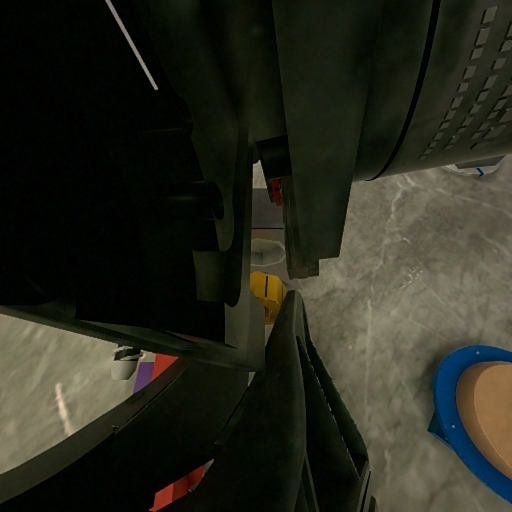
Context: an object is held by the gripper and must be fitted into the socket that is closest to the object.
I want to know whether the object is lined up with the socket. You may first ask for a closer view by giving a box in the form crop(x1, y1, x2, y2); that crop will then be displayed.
crop(220, 220, 320, 320)
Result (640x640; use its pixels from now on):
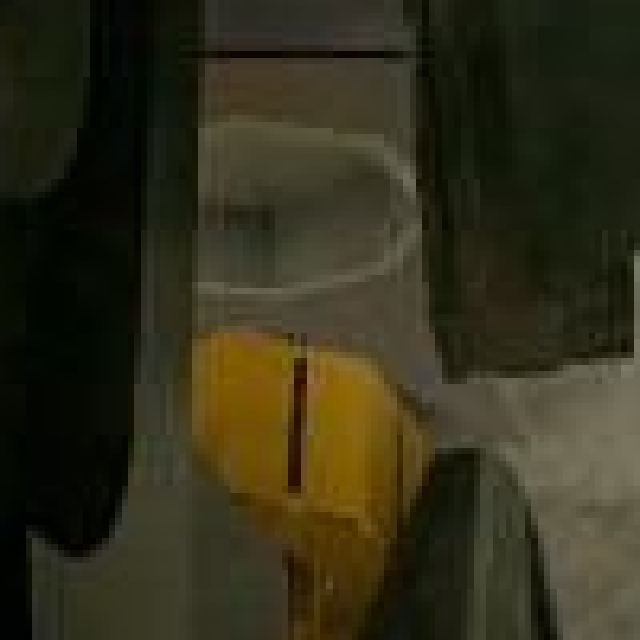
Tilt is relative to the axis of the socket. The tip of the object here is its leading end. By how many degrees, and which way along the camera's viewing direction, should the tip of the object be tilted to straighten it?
15° toward the camera
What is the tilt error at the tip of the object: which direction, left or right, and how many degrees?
Right, 5°
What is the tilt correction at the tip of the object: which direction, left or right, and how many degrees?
Left, 5°
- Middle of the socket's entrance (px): [257, 218]
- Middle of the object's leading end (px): [256, 432]
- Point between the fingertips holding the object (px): [250, 484]
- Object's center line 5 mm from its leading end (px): [252, 475]
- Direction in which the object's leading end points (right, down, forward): [0.09, -0.71, 0.69]
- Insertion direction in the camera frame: [0.01, -0.87, 0.49]
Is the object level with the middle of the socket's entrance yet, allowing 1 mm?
No
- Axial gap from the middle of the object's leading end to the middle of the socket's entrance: 23.8 mm
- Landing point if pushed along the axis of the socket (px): [256, 217]
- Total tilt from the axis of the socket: 16 degrees
